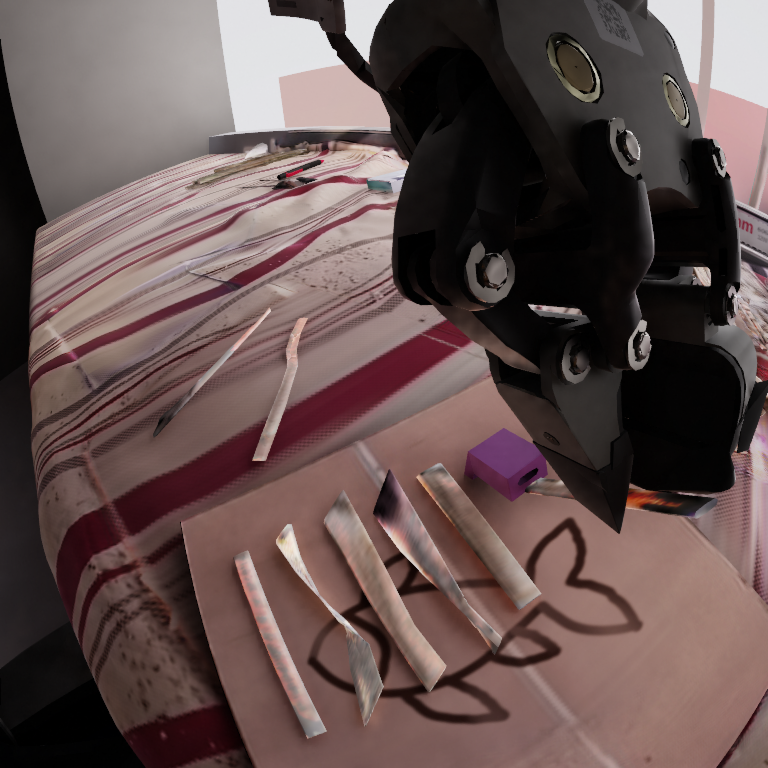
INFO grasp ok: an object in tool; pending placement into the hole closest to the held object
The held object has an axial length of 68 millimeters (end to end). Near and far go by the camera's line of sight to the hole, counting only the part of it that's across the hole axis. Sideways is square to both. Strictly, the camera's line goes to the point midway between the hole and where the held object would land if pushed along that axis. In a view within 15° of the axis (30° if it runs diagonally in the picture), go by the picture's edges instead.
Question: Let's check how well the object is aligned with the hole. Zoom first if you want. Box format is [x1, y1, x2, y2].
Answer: [500, 440, 600, 540]
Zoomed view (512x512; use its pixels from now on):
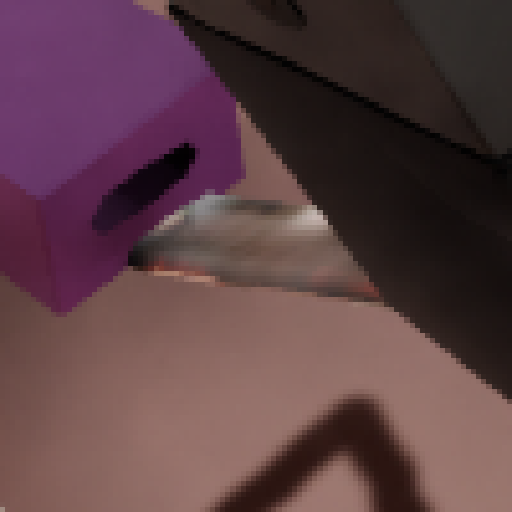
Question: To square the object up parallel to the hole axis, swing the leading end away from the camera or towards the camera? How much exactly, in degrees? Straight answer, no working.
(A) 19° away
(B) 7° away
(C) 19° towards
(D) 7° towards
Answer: C
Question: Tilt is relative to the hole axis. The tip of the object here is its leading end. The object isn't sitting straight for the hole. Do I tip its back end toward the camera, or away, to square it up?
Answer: Away
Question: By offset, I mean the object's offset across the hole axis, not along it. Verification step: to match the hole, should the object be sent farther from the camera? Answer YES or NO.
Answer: NO
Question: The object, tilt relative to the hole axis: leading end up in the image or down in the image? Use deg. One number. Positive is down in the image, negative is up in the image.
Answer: +14
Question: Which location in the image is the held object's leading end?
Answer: (170,231)
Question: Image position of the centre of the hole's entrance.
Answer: (144,187)
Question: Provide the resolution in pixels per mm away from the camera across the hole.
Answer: 8.4
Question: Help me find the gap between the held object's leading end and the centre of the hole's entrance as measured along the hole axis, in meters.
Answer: 0.002 m
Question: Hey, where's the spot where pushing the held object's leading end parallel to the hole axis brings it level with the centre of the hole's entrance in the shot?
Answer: (147,216)
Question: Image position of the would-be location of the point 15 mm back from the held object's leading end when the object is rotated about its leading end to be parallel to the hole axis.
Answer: (325,334)
